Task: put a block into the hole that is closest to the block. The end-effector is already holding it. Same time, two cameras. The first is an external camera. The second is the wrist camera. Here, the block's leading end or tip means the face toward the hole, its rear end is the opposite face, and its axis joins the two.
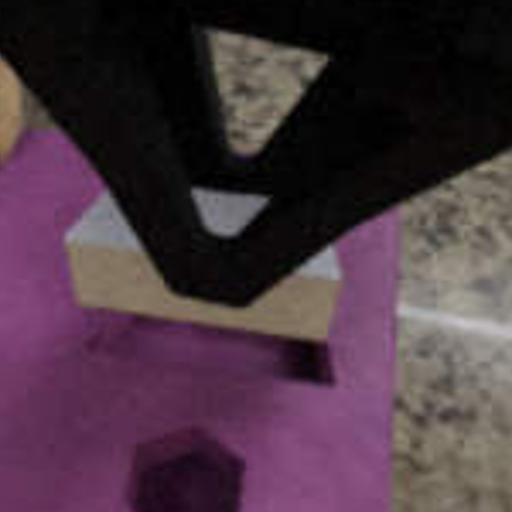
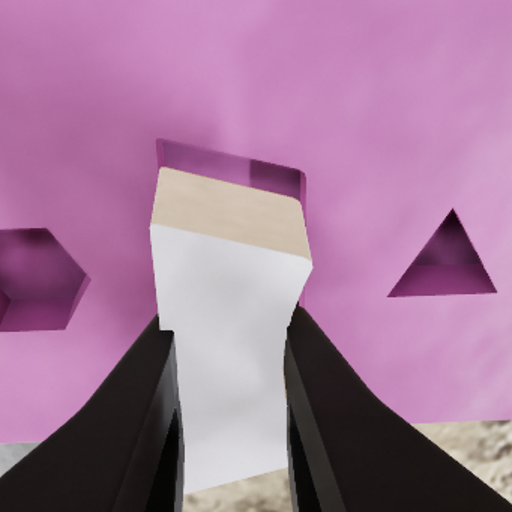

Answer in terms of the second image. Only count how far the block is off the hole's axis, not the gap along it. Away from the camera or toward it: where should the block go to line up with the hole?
Away from it
